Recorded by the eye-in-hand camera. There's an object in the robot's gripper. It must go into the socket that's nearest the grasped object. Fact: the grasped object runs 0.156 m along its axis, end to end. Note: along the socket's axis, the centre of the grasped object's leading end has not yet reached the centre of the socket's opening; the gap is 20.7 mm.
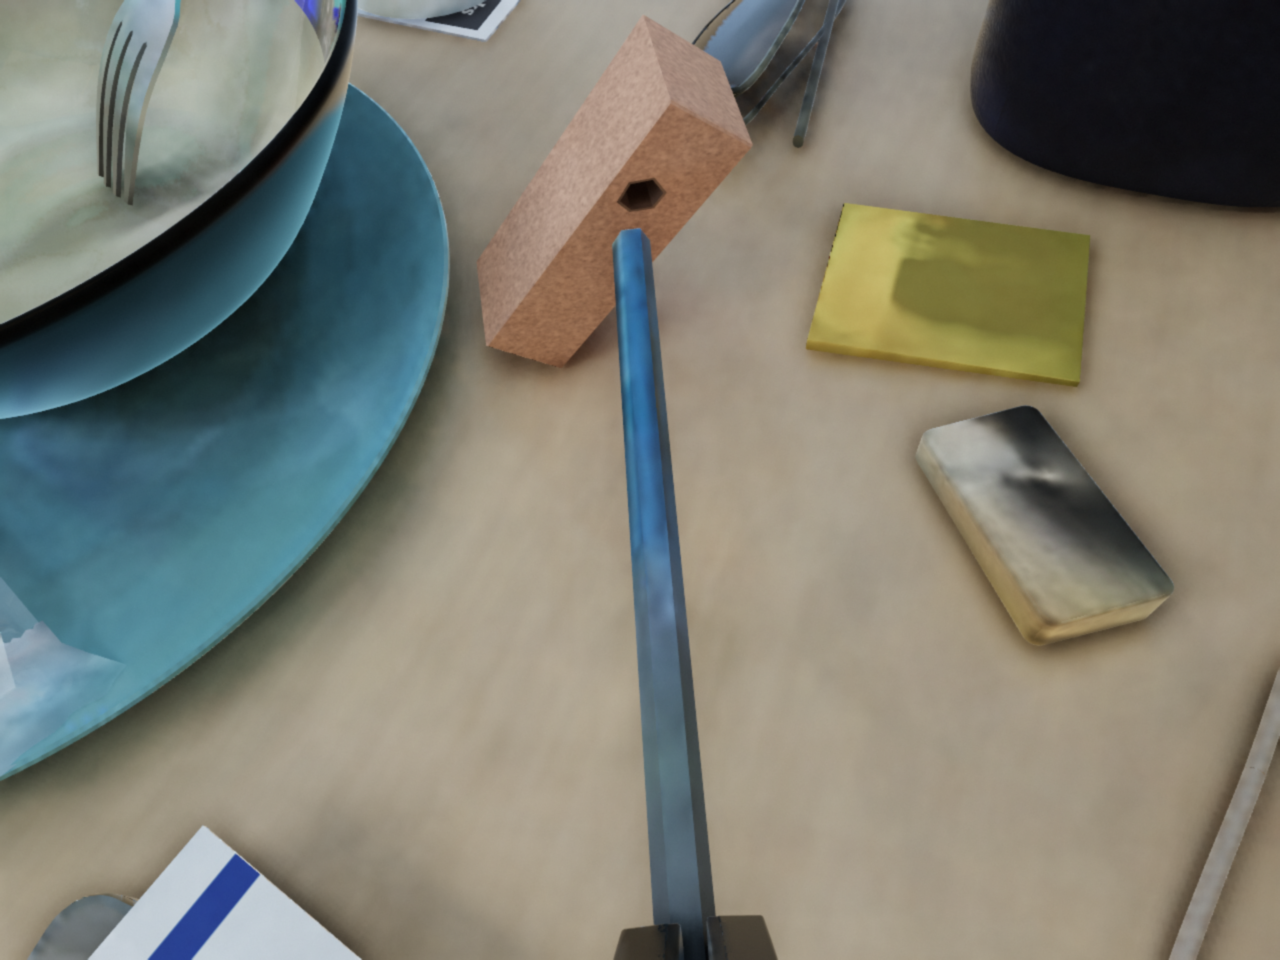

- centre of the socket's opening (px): (641, 195)
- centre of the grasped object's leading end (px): (631, 239)
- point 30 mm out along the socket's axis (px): (668, 293)
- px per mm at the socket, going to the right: 4.5
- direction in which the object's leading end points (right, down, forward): [-0.06, -0.83, 0.56]
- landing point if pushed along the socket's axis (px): (614, 172)

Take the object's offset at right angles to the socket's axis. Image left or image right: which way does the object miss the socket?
Image left

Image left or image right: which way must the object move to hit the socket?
Image right

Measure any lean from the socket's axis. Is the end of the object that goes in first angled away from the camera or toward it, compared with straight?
away

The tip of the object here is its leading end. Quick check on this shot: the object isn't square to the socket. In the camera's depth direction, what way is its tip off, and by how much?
Away from the camera, 4°

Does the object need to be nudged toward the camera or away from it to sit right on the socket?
Away from it

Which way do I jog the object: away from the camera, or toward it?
away

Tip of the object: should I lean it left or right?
Left.

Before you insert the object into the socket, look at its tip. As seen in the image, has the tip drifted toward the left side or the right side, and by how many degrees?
The right side, 6 degrees
